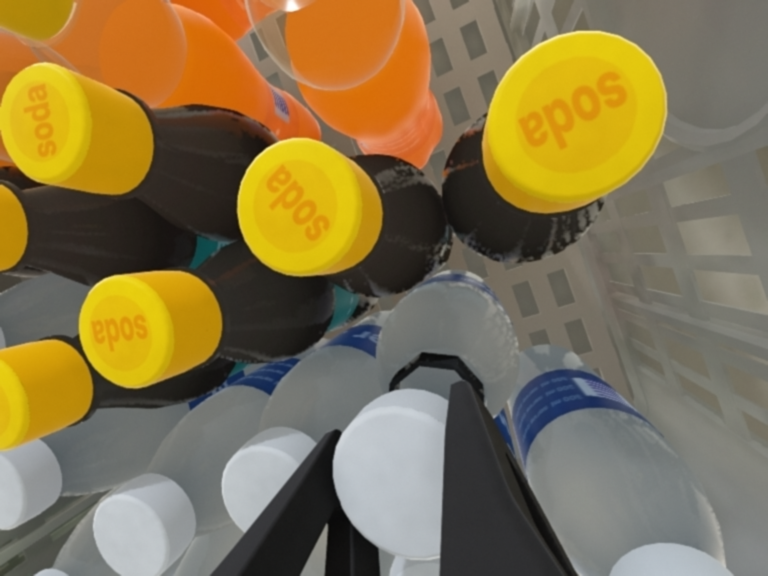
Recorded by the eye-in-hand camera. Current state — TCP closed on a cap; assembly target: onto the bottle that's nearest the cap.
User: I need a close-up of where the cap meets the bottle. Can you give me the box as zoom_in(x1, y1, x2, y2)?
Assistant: zoom_in(270, 300, 540, 570)
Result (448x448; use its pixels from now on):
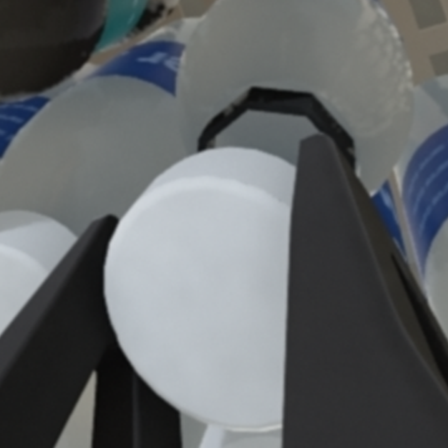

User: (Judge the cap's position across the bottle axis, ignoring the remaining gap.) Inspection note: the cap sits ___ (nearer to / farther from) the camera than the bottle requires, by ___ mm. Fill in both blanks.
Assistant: Farther from, 6.3 mm

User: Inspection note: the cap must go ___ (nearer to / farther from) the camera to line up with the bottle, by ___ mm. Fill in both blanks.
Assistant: Nearer to, 6.3 mm

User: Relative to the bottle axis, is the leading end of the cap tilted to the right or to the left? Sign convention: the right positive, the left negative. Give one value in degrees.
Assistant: 7

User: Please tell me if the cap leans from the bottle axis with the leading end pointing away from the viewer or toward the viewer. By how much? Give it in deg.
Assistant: 2° away

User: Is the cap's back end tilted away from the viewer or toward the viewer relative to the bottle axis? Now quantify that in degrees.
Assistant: 2° toward

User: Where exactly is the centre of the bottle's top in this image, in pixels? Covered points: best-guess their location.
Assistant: [272, 180]

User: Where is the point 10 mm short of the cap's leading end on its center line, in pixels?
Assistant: [221, 299]

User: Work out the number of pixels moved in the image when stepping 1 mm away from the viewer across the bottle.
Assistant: 6.3

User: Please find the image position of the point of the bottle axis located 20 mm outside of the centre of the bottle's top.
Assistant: [257, 253]

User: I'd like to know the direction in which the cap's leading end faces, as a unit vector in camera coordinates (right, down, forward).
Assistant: [0.32, -0.04, 0.95]

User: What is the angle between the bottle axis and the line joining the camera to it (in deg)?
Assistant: 25

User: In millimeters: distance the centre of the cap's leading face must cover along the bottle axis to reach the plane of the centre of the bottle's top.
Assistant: 11.7 mm

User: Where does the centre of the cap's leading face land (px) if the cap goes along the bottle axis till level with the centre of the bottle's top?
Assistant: [253, 215]

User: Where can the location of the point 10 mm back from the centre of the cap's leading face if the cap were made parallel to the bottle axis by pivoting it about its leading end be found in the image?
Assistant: [230, 305]
